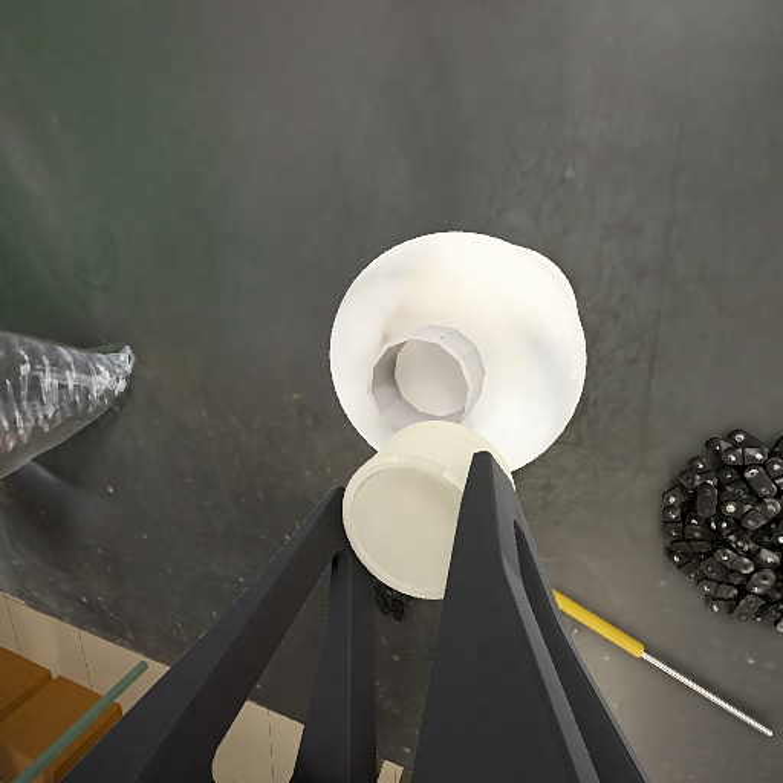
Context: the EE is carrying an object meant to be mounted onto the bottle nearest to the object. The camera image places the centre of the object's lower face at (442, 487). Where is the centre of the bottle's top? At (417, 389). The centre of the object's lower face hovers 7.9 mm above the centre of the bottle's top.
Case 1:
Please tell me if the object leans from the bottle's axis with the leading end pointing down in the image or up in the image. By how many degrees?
2.7° down

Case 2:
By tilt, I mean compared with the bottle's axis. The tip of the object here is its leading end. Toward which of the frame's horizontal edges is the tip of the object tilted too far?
Toward the bottom edge

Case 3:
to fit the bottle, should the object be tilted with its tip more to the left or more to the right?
left

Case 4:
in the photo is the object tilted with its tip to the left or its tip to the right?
right

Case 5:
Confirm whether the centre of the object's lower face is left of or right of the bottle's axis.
right

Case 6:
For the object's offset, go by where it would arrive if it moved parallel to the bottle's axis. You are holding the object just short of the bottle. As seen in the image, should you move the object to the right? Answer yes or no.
No

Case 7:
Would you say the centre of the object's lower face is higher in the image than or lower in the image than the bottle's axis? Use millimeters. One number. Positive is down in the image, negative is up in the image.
25.6
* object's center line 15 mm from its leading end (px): (424, 511)
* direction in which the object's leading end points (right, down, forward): [0.40, -0.21, 0.89]
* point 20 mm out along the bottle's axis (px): (394, 409)
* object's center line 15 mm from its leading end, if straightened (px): (427, 514)
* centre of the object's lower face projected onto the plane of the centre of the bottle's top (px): (448, 475)
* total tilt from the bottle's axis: 4.3°
